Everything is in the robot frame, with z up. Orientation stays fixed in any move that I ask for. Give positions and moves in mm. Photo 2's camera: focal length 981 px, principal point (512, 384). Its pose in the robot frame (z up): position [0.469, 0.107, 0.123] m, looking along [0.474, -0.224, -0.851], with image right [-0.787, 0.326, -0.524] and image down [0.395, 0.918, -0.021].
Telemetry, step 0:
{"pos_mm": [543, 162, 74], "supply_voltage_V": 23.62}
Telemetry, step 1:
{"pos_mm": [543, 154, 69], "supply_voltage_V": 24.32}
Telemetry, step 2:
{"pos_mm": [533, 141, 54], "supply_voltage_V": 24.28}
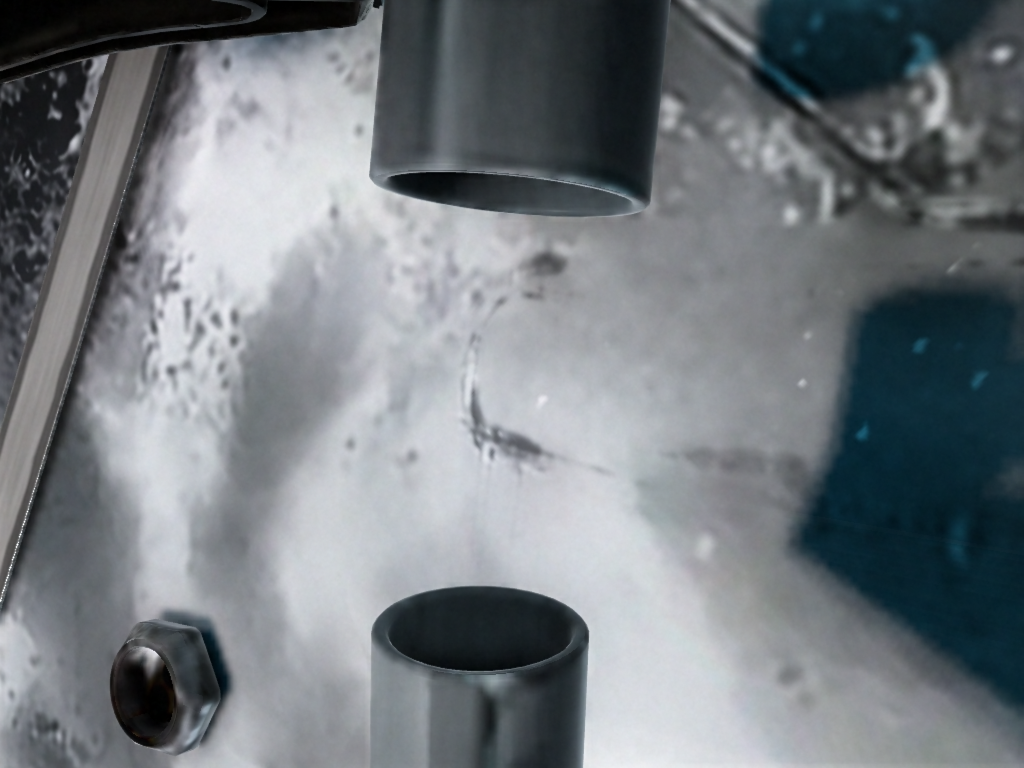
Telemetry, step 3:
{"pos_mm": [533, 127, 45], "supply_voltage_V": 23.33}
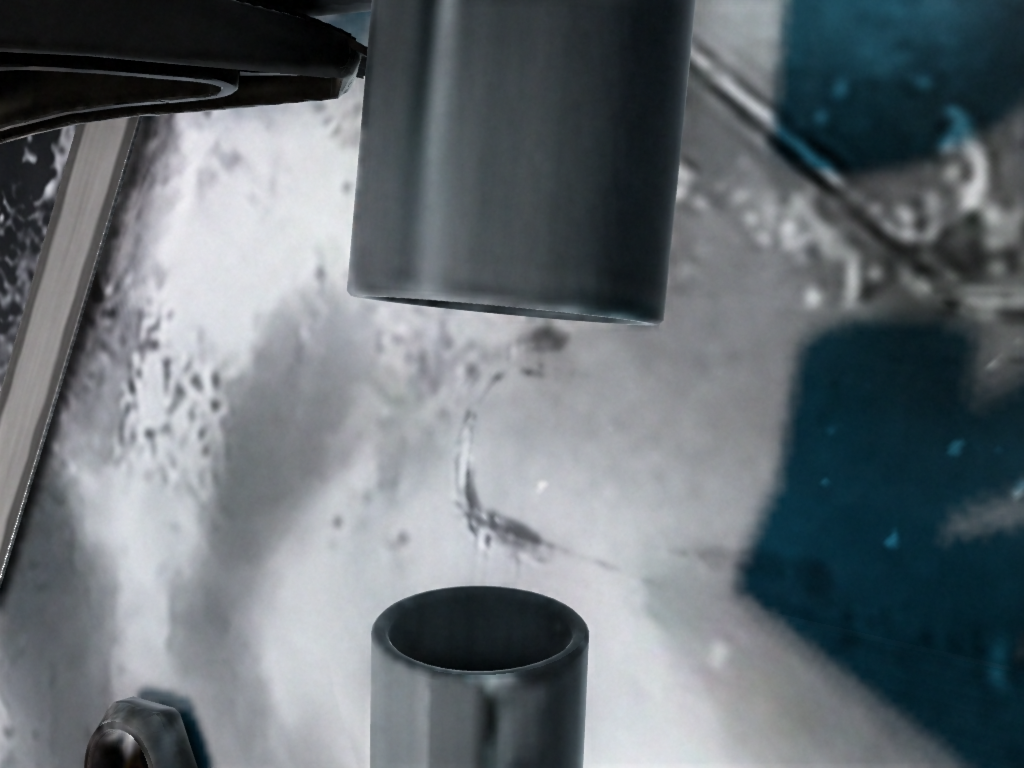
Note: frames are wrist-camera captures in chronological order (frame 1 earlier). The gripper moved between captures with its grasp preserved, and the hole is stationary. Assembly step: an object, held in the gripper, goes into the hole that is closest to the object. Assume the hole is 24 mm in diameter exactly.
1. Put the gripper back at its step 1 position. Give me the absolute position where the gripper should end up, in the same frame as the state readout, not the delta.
[543, 154, 69]
